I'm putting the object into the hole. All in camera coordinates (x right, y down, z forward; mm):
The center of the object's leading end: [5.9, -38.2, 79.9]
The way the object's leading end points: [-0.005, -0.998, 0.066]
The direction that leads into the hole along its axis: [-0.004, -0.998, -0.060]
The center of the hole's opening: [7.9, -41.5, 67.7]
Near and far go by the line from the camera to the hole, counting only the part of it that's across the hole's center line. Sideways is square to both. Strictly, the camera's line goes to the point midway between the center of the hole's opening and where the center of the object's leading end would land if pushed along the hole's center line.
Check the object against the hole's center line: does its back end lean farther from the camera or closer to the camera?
closer
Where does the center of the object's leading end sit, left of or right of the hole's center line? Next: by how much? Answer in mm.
3 mm left
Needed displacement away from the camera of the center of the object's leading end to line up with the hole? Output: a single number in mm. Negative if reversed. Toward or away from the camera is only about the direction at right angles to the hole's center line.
-12
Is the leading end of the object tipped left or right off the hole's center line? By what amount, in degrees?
1 degree left
